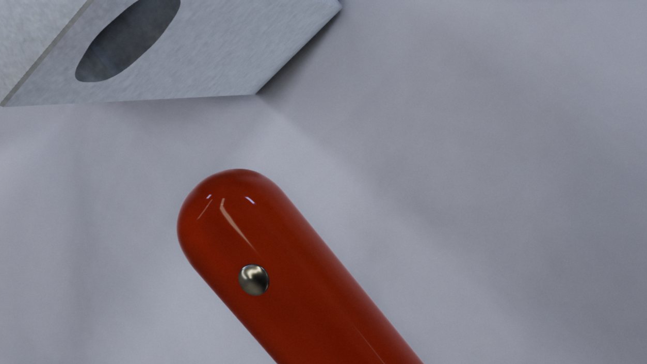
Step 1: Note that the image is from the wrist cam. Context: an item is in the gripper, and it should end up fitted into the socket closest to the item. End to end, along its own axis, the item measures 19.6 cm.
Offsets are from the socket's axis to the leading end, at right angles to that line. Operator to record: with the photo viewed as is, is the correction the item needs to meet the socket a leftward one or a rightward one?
Rightward

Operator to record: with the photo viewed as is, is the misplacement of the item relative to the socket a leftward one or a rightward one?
Leftward

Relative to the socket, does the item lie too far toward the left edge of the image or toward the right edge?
It lies too far toward the left edge.

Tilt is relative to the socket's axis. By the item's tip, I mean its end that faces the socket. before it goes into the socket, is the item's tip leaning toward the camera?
yes

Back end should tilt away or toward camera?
toward

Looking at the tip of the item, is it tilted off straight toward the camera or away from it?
Toward

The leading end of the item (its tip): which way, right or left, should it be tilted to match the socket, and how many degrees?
Right, 2°

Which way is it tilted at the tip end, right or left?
left

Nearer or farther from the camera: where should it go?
nearer

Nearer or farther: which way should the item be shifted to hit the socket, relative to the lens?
Nearer

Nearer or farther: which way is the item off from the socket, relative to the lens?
Farther
